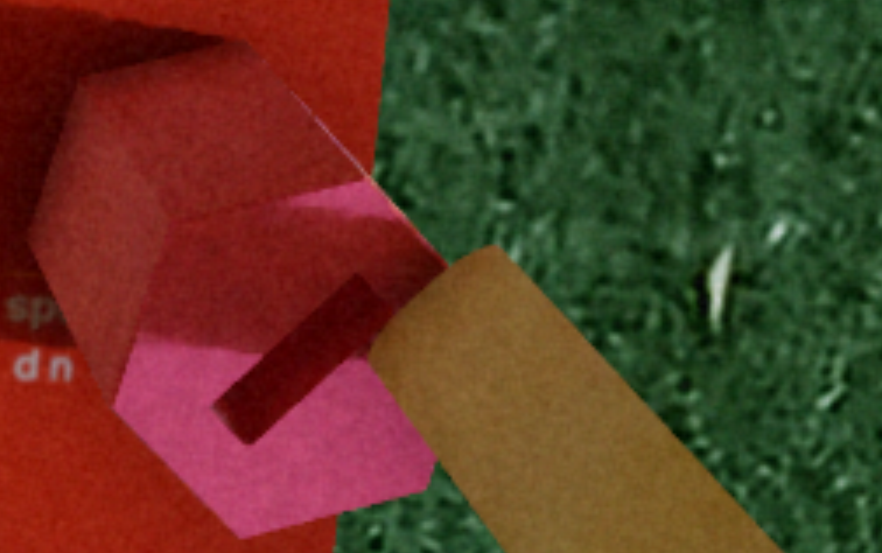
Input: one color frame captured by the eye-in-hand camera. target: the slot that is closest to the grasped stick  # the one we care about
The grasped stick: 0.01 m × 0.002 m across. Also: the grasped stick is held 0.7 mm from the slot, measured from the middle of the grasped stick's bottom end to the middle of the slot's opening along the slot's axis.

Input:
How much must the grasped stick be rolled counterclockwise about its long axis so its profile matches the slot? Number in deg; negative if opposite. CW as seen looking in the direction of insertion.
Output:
1

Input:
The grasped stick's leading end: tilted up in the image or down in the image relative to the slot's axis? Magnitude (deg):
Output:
up, 1°

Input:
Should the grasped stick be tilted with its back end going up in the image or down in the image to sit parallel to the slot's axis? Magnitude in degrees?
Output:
up, 1°

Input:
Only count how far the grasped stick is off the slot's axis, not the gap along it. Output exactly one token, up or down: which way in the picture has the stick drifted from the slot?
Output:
up

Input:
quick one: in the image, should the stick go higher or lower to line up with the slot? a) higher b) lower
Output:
b

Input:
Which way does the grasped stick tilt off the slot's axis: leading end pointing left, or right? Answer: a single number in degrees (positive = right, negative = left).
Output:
-1

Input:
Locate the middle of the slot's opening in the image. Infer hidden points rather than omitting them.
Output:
(302, 360)

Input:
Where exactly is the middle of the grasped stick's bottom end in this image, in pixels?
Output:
(433, 302)

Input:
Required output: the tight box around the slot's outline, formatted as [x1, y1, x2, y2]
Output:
[207, 271, 396, 449]

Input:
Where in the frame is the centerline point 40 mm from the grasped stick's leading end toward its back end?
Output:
(623, 534)

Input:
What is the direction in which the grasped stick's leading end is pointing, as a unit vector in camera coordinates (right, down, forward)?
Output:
[-0.30, -0.22, 0.93]

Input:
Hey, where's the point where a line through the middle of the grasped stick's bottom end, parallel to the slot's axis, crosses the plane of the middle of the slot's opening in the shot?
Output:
(430, 298)
